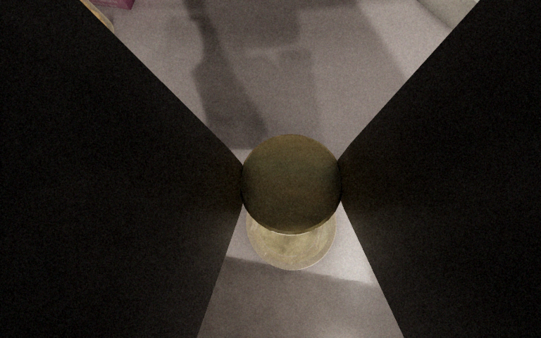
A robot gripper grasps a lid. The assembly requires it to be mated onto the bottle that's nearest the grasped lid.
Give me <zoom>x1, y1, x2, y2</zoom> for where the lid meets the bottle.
<zoom>170, 70, 400, 300</zoom>
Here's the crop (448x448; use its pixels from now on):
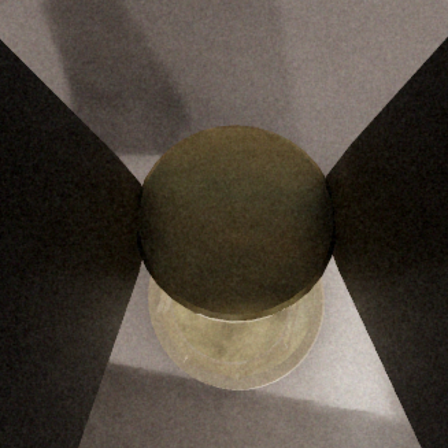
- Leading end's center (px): x=233, y=227
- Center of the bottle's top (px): x=227, y=303
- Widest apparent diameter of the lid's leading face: 184 px
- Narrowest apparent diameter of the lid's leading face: 177 px
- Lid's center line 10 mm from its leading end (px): x=234, y=214
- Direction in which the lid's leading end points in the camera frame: [0.08, 0.32, 0.94]
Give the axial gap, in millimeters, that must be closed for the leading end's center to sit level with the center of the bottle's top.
Can't tell exactly from nearly end-on: about 1 to 12 mm. A look from the side would help.
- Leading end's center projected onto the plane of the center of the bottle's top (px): x=236, y=231
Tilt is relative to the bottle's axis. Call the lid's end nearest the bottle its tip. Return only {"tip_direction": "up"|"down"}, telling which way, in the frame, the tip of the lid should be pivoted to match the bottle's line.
{"tip_direction": "up"}
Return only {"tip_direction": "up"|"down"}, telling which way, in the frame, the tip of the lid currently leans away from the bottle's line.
{"tip_direction": "down"}
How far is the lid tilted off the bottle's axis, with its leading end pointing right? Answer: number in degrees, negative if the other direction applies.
-3
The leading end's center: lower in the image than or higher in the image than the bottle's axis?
Higher
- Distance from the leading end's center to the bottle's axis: 16 mm
